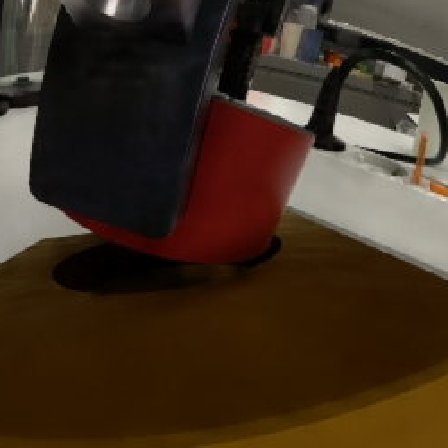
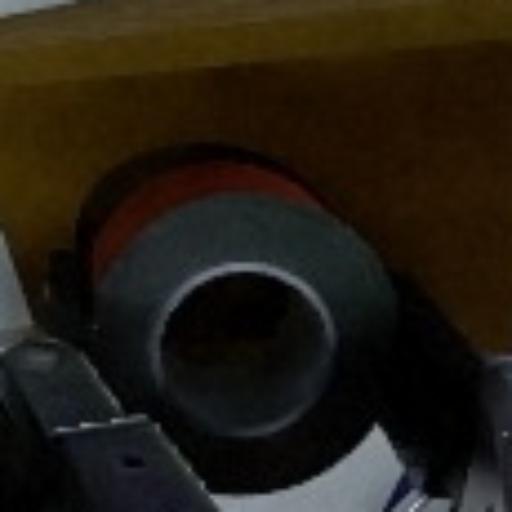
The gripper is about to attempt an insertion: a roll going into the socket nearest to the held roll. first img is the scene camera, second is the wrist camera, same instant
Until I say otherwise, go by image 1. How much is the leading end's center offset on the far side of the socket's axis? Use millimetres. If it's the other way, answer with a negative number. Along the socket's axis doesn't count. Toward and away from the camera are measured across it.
-3.2
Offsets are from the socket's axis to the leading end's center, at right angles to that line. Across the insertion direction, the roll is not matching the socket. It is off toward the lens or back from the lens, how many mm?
Toward the lens, 3.2 mm.
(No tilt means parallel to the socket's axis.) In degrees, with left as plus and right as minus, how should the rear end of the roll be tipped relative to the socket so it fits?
+23°
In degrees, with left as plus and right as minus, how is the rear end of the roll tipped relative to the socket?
-23°
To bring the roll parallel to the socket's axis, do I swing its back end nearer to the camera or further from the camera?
Further
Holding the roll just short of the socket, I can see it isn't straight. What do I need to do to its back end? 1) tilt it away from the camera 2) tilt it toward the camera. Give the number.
1
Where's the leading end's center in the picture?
[157, 197]
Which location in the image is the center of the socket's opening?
[165, 251]
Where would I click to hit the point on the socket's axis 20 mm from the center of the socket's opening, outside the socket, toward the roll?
[154, 164]
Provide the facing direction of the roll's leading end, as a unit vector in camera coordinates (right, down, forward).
[-0.39, 0.87, 0.30]
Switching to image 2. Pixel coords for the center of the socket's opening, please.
[204, 252]
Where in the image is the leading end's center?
[217, 298]
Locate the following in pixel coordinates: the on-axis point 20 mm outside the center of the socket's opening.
[198, 326]
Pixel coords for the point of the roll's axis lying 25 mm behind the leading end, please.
[241, 348]
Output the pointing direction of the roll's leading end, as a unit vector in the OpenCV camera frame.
[0.00, -0.20, 0.98]
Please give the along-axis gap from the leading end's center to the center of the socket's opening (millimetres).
12.9 mm
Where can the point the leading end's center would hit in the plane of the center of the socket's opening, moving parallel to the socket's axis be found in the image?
[220, 251]
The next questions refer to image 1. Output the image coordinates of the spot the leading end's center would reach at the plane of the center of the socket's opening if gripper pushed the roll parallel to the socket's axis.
[165, 254]
